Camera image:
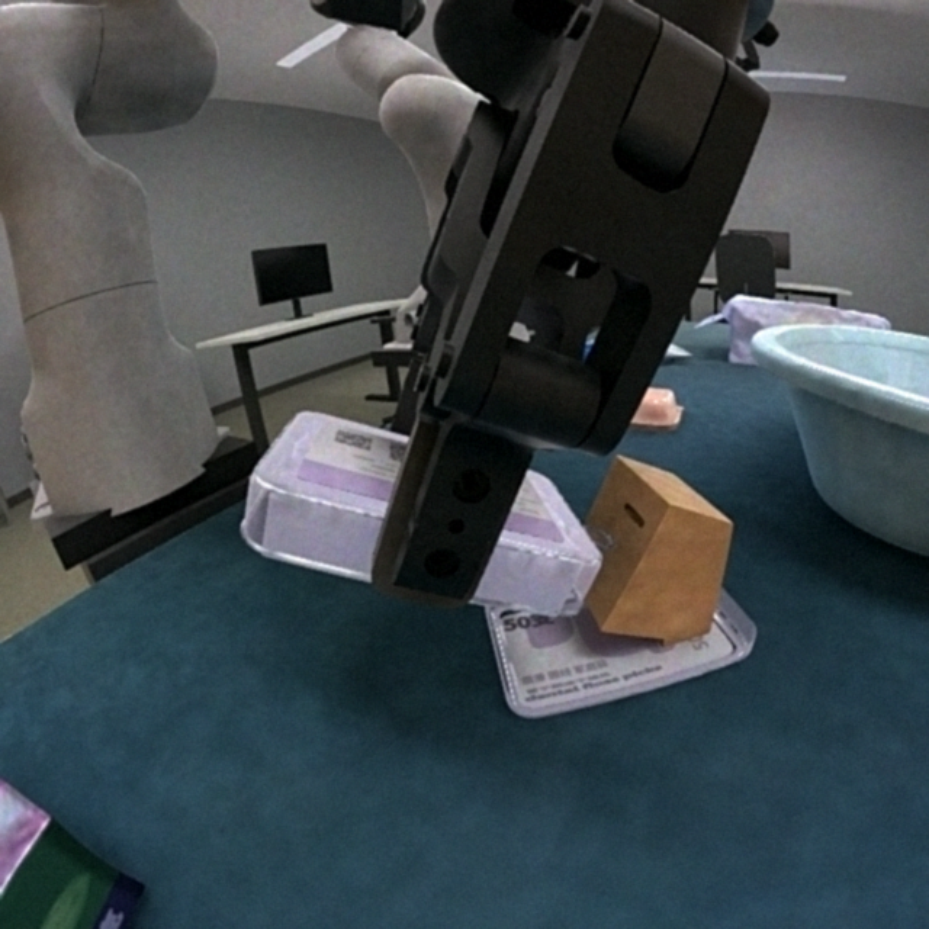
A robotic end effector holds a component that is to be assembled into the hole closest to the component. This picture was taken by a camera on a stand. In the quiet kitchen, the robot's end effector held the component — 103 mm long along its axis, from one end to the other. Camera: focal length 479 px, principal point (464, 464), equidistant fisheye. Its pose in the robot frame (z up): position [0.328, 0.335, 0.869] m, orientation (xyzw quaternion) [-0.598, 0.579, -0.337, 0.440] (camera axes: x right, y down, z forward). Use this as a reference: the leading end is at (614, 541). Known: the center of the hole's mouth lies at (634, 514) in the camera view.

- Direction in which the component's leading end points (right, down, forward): [0.94, 0.25, 0.22]
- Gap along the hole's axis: 1.8 mm
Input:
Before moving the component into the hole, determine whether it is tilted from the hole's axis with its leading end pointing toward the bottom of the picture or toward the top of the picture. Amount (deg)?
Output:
1 deg up
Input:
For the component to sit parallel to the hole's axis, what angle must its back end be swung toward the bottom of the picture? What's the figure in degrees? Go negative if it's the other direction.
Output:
-1
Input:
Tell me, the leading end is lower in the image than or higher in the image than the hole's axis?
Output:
Lower
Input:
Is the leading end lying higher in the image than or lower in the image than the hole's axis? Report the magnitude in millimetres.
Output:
9.3 mm lower
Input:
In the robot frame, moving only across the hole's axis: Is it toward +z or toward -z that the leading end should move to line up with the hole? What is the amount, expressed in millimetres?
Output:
9.1 mm +z
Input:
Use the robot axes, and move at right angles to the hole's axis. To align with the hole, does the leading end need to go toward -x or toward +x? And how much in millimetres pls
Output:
0.7 mm +x
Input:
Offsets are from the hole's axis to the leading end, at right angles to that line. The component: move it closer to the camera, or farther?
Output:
Closer
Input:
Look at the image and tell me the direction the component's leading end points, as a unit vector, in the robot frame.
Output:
[0.20, -0.89, -0.41]
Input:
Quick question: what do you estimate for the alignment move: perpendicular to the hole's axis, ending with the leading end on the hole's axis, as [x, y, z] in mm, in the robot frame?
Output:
[0.7, -4.3, 9.1]
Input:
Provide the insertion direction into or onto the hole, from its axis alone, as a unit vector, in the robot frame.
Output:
[0.20, -0.88, -0.43]
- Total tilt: 1 deg
